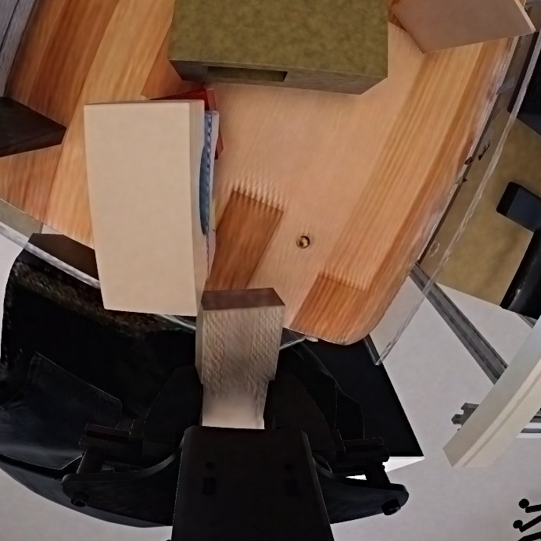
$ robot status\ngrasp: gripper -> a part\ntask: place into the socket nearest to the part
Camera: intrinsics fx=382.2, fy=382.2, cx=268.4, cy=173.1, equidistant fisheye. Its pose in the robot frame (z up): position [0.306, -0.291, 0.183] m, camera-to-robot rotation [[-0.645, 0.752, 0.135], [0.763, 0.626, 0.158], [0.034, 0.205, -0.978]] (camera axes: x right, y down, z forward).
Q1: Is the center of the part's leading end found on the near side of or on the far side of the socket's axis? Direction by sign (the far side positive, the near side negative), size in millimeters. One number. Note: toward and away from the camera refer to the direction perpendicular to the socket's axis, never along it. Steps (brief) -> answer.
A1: Leading end at [240, 298], socket at [244, 74]
Gap along the axis ≈ 82.0 mm
Pushed straight in, it lands at [256, 64]
Its miss has a component of 10.4 px to the near side
Scale that way ≈ 0.7 px/mm
Offset = 10.4 / 0.7 = 14.9 mm
So: -14.9
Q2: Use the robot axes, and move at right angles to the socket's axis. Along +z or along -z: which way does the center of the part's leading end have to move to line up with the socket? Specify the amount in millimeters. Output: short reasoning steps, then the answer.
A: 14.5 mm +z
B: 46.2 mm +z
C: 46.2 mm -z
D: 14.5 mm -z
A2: Move right ≈ -4.1 mm, along [-0.58, 0.81, -0.02]
Move to the far side ≈ 14.9 mm, along [0.17, 0.10, -0.98]
z: -4.1 × -0.02 + 14.9 × -0.98 = -14.5 mm
So: D
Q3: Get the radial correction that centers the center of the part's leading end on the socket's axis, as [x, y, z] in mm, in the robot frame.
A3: [4.9, -1.8, -14.5]
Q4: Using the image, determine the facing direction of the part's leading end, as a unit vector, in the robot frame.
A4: [-0.83, -0.56, -0.01]
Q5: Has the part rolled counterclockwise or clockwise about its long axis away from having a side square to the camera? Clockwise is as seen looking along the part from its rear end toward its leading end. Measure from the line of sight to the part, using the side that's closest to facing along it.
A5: Clockwise
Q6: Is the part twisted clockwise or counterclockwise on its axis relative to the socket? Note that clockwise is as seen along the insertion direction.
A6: Clockwise
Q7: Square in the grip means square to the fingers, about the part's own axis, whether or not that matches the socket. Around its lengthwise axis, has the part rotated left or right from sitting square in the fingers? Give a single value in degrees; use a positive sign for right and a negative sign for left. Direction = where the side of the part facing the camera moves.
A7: +14
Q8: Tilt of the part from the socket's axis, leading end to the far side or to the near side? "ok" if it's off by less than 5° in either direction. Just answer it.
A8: Near side
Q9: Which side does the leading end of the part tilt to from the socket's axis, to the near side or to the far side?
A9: Near side
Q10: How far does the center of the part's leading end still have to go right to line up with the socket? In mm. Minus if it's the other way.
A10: -4.1
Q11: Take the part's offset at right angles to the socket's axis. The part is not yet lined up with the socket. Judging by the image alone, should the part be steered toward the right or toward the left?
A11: Toward the left
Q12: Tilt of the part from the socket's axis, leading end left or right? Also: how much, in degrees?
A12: Right, 1°
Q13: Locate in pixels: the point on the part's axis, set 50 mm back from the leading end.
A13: [232, 397]
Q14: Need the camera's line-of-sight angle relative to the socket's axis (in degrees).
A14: 76°
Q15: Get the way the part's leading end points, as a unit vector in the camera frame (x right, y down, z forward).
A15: [0.10, -0.98, -0.19]
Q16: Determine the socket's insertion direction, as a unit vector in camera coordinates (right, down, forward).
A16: [0.07, -1.00, 0.00]
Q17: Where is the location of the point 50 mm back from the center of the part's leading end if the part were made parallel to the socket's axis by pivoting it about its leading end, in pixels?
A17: [234, 412]
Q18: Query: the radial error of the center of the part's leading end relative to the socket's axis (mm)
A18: 15.4 mm
